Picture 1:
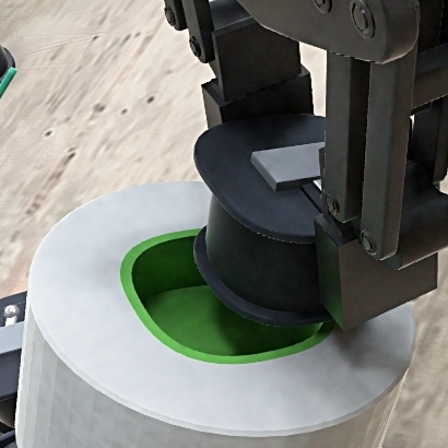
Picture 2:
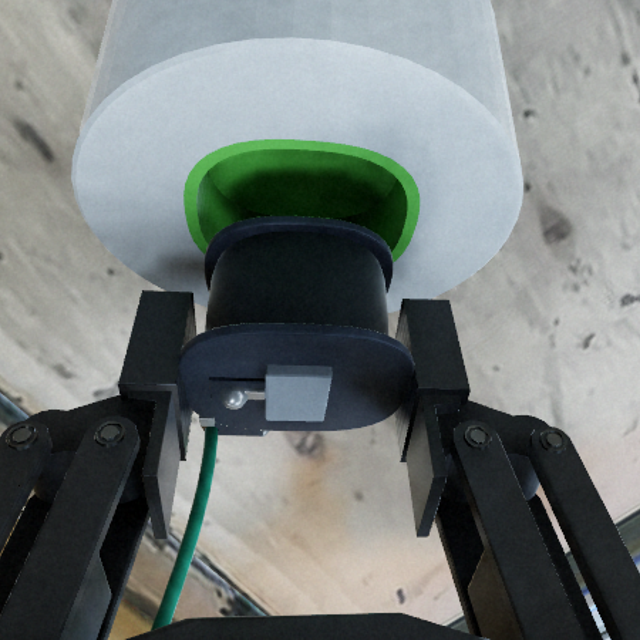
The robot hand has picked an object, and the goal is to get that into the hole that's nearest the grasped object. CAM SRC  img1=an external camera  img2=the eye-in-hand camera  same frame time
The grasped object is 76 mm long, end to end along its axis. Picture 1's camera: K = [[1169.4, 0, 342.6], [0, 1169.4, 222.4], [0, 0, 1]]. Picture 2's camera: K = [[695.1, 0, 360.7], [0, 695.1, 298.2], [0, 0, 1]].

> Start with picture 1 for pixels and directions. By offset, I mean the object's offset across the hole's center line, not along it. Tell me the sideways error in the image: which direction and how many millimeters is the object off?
Right, 9 mm

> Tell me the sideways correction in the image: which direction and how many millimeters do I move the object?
Left, 9 mm

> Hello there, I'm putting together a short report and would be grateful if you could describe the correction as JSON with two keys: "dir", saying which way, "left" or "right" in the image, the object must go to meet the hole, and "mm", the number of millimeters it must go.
{"dir": "left", "mm": 9}

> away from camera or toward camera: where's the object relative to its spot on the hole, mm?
away from camera, 6 mm

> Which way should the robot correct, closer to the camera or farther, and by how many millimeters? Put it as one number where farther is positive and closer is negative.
-6 mm

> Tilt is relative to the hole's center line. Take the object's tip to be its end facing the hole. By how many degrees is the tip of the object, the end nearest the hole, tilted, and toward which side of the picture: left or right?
1.7° to the right

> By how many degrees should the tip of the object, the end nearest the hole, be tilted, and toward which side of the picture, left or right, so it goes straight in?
1.7° to the left
